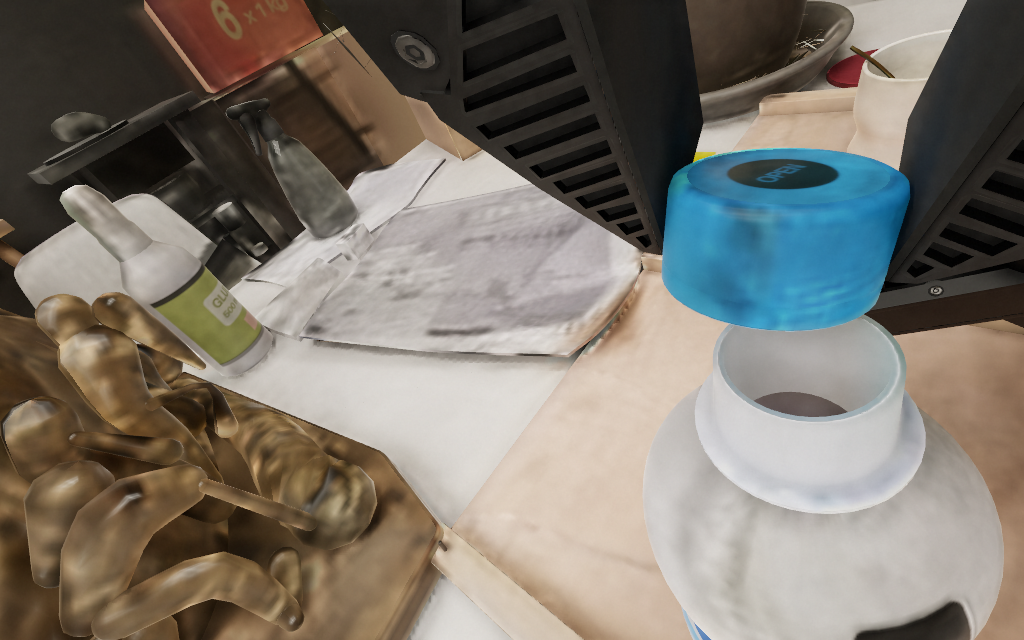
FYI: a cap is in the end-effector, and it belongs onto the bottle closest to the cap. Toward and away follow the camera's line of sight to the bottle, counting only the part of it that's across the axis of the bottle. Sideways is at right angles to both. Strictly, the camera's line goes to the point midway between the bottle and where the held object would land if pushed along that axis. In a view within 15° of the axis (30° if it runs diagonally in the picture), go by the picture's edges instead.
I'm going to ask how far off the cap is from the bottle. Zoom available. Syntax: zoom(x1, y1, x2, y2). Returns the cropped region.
zoom(594, 140, 1024, 570)
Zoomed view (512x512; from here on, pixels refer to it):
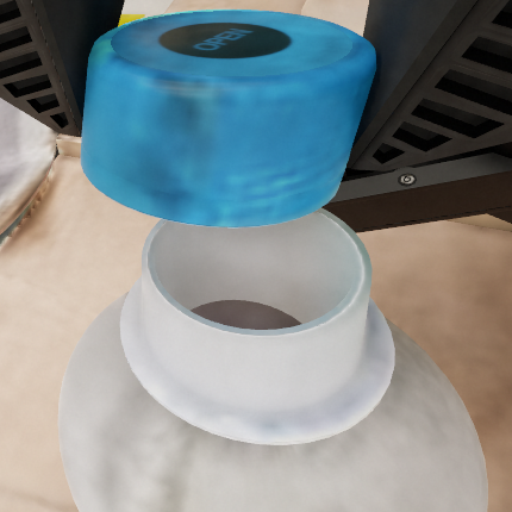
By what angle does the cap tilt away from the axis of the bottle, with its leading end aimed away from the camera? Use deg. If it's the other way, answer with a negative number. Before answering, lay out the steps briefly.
If it were straight, the cap would be seen about 49° from end-on
It's seen about 62° from end-on
Its top leans 62 - 49 = 13° farther from the camera, so its leading end points closer to the camera
Answer: -13
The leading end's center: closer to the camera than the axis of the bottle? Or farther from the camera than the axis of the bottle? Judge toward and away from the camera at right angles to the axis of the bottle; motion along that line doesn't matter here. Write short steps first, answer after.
Leading end at (198, 164), bottle at (246, 258)
Gap along the axis ≈ 6.8 mm
Pushed straight on, it lands at (199, 199)
Its miss has a component of 57.3 px farther from the camera
Scale that way ≈ 5.39 px/mm
Offset = 57.3 / 5.39 = 10.6 mm
Answer: farther
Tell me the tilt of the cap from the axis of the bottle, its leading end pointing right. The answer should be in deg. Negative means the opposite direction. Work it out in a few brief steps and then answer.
Leading end at (198, 164)
10 mm back along its center line: (211, 94)
If it were straight, that would be at (197, 104)
The difference has a component of 14.1 px right
At about 9.05 px/mm, that's 14.1 / 9.05 = 1.6 mm
Its top leans asin(1.6 / 10) = 9° that way, so its leading end points left
Answer: -9
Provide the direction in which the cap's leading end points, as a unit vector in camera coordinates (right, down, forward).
[0.12, 0.83, 0.54]
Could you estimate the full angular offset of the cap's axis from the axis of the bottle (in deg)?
16
